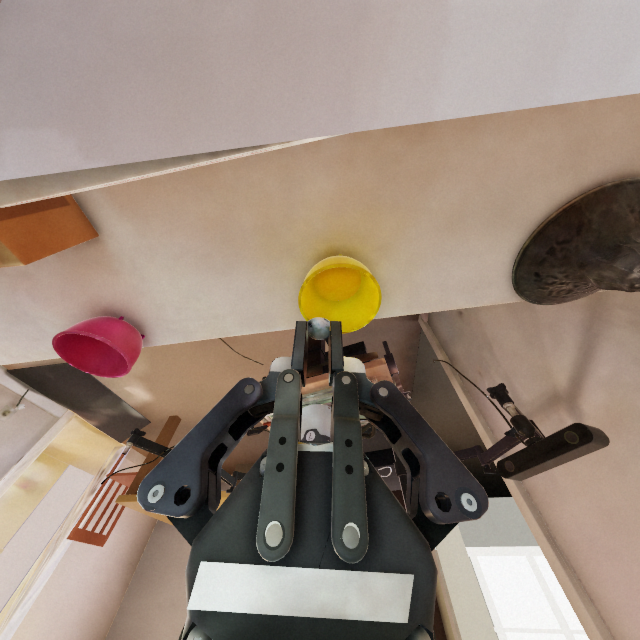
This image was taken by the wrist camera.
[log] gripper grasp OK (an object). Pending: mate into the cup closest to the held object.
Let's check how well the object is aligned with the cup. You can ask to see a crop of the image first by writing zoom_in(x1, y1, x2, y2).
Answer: zoom_in(230, 230, 420, 420)
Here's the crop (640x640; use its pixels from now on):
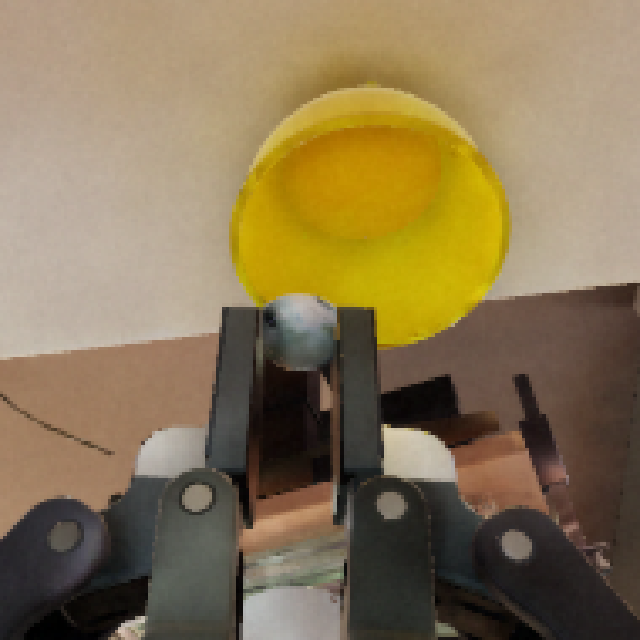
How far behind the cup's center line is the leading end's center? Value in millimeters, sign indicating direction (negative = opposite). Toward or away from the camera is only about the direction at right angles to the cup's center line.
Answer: 9.8
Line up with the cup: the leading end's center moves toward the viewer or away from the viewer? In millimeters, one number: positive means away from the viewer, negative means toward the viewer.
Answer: -9.8
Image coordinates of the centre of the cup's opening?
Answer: (369, 246)
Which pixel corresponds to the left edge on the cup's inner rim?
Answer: (239, 251)
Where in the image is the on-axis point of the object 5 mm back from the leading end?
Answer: (300, 338)
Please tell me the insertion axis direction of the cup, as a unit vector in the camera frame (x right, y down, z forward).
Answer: [0.01, -0.62, 0.78]
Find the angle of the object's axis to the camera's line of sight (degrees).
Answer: 43°
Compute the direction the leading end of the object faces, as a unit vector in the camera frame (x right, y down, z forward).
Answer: [0.02, -0.67, 0.74]
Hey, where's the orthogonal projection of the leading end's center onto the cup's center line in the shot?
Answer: (372, 280)
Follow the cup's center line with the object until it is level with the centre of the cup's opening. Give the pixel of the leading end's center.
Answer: (301, 286)
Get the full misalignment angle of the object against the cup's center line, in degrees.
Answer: 4°
